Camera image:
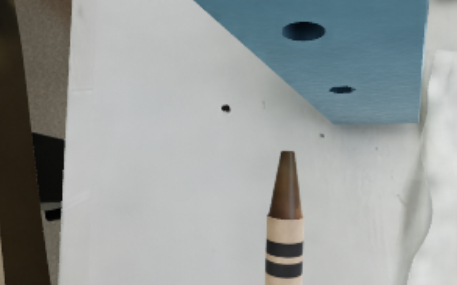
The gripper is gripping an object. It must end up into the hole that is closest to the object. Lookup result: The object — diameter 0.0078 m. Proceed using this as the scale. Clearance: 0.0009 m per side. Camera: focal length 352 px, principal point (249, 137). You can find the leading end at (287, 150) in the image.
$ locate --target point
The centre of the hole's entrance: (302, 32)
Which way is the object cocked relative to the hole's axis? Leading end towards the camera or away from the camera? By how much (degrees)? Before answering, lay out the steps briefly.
If it were straight, the object would be seen about 84° from end-on
It's seen about 91° from end-on
Its rear end leans 91 - 84 = 7° away from the camera, so its leading end points towards the camera
=> towards, 7 degrees
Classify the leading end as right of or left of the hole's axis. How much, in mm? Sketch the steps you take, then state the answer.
Leading end at (287, 150), hole at (302, 32)
Gap along the axis ≈ 26.1 mm
Pushed straight in, it lands at (292, 33)
Its miss has a component of 10.1 px left
Scale that way ≈ 4.61 px/mm
Offset = 10.1 / 4.61 = 2.2 mm
=> left, 2.2 mm
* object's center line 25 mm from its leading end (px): (283, 270)
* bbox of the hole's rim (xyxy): [280, 21, 325, 41]
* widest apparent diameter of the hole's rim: 45 px
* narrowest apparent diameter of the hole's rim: 19 px
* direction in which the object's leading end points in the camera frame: [0.04, -1.00, 0.01]
